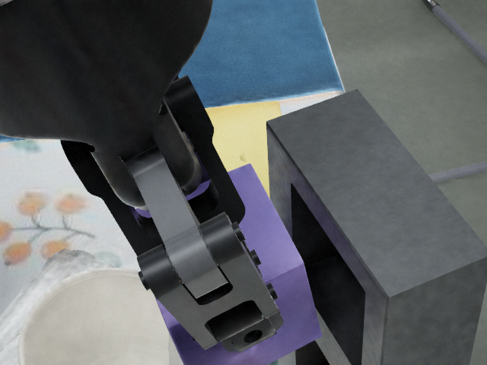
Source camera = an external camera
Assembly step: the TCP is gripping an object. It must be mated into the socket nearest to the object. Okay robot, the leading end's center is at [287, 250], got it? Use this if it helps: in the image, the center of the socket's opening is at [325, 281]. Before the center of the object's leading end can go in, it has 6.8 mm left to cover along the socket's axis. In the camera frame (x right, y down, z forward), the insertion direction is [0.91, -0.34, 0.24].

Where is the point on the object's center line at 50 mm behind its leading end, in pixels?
[160, 304]
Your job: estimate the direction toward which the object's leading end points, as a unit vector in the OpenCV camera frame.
[0.92, -0.39, 0.09]
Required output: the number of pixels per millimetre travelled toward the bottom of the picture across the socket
2.8
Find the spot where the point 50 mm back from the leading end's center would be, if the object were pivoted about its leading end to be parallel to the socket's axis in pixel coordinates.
[159, 300]
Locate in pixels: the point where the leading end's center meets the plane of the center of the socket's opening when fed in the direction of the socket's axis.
[304, 243]
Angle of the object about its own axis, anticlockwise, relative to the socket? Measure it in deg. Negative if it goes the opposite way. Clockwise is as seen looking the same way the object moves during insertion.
0
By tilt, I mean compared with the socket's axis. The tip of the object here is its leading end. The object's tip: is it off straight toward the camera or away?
Toward, by 9°.
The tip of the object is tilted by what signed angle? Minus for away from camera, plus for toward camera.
+9°
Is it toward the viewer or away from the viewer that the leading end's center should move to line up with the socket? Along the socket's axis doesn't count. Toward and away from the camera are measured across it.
Toward
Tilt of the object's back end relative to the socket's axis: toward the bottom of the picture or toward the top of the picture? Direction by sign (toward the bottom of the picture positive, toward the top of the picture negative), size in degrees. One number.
2
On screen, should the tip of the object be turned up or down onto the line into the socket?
down
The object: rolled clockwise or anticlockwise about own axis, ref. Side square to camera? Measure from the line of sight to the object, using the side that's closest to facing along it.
Anticlockwise
